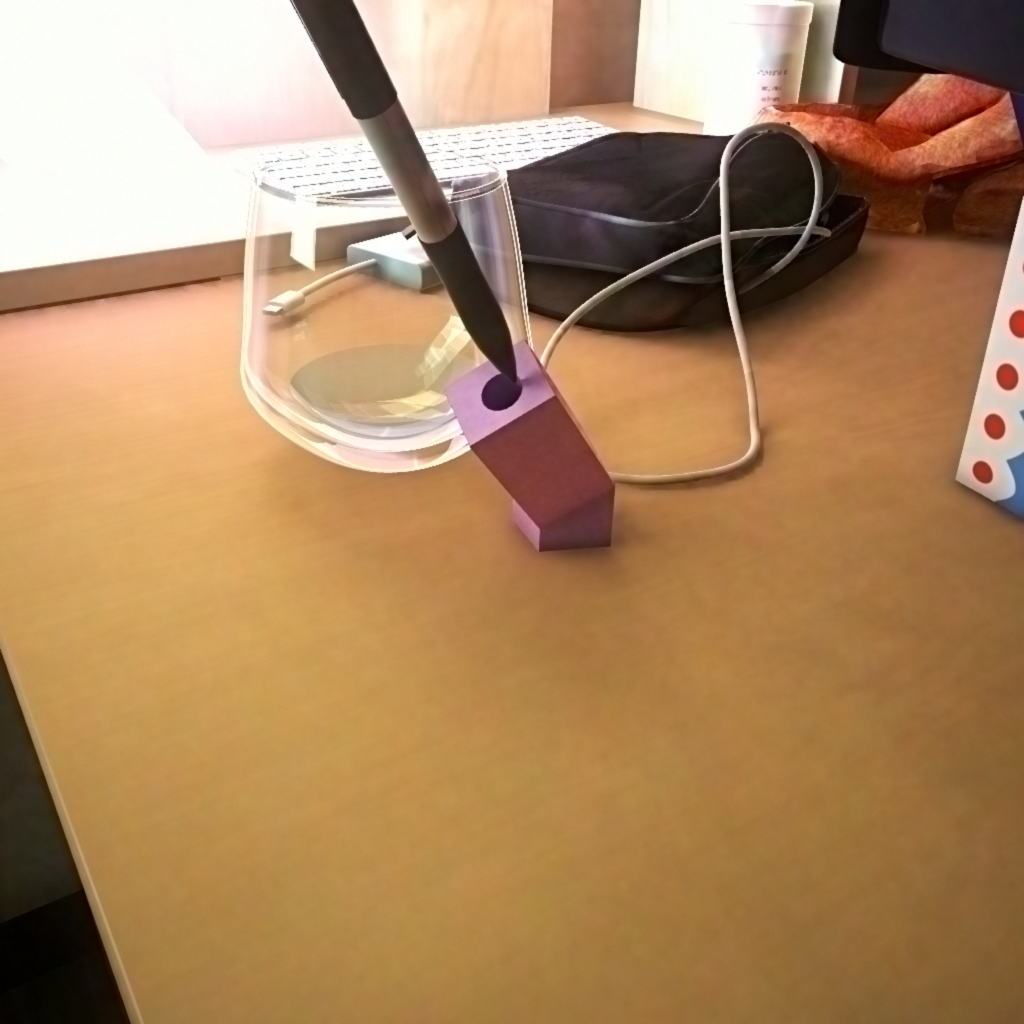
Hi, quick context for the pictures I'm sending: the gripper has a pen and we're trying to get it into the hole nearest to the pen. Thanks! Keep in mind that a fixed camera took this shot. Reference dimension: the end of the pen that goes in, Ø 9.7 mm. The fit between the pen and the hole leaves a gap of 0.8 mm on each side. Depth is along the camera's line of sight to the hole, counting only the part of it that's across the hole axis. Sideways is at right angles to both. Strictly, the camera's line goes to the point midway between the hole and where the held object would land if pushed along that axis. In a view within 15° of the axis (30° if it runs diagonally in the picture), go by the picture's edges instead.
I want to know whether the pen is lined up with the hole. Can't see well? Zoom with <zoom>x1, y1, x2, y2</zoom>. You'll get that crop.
<zoom>440, 290, 620, 470</zoom>
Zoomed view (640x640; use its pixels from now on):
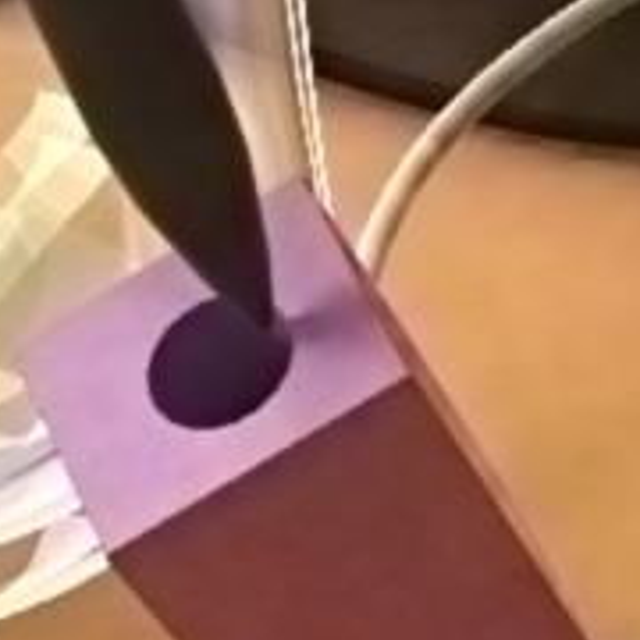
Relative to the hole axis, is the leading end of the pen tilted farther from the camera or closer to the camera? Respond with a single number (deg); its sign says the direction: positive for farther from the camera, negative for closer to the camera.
-6
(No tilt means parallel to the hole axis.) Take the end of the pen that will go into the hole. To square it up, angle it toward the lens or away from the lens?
Away from the lens
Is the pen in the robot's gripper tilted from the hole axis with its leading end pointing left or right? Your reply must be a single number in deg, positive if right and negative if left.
-6
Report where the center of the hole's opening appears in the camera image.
[219, 361]
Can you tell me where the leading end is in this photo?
[265, 322]
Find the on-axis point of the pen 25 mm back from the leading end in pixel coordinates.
[141, 76]
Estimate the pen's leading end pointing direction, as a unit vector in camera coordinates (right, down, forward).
[0.33, 0.55, 0.77]
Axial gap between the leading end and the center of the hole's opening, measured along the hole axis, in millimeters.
1.7 mm
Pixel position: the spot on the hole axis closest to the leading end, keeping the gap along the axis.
[210, 348]
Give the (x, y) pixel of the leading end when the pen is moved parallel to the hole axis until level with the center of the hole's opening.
[273, 334]
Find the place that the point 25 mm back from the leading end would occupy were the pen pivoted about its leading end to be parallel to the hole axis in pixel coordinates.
[122, 119]
